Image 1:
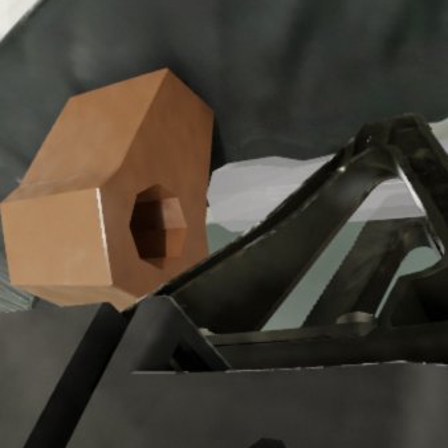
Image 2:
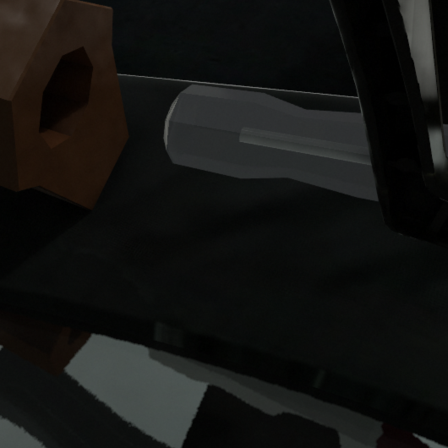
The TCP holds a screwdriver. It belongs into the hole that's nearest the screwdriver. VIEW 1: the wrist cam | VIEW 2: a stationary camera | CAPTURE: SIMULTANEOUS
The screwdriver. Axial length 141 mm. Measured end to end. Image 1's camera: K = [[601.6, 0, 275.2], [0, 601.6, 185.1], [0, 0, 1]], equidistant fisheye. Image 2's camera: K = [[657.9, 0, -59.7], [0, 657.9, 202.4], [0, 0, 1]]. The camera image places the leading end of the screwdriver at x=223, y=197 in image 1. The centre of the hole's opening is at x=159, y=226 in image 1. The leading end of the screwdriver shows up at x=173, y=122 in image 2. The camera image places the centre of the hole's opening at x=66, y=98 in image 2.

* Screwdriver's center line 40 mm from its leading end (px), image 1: x=368, y=184
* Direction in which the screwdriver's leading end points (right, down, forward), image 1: [-0.80, 0.08, 0.59]
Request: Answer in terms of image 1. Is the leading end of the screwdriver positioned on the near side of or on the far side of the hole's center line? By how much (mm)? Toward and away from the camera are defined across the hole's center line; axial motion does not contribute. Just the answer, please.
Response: Near side, 0.7 mm
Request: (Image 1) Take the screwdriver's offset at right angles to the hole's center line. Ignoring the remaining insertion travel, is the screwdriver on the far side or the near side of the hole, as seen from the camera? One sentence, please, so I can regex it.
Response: It is on the near side.
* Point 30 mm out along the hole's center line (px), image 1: x=252, y=217
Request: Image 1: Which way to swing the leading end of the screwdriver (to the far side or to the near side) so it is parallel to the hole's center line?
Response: Near side
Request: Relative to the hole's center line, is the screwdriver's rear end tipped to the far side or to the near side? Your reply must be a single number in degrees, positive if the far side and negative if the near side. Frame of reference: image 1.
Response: -6
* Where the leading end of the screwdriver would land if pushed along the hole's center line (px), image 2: x=78, y=95
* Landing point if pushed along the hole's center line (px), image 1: x=155, y=206
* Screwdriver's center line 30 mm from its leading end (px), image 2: x=331, y=149
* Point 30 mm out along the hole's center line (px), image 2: x=198, y=136
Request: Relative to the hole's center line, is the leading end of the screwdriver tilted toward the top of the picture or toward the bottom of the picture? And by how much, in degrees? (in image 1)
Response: Up, 1°
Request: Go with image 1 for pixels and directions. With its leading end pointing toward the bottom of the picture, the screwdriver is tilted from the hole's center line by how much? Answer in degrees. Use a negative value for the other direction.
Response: -1
